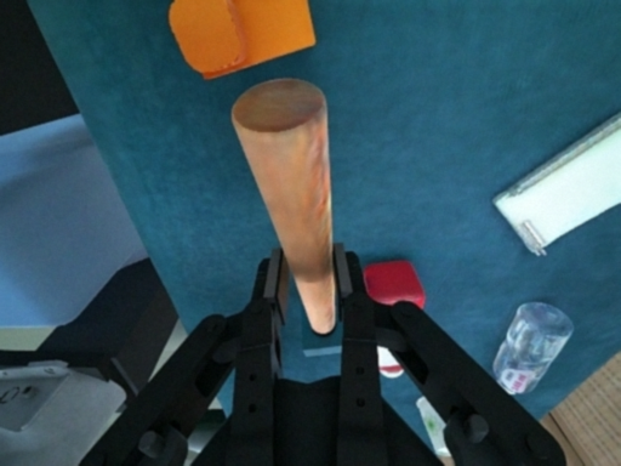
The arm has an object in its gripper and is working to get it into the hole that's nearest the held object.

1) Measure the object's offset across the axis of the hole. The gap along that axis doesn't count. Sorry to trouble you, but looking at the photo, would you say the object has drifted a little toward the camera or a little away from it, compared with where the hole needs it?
toward

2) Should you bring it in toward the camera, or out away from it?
Out away from it

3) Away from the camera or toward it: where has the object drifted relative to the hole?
Toward it

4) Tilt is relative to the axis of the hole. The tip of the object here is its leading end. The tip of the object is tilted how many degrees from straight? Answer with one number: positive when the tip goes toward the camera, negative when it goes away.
-8°
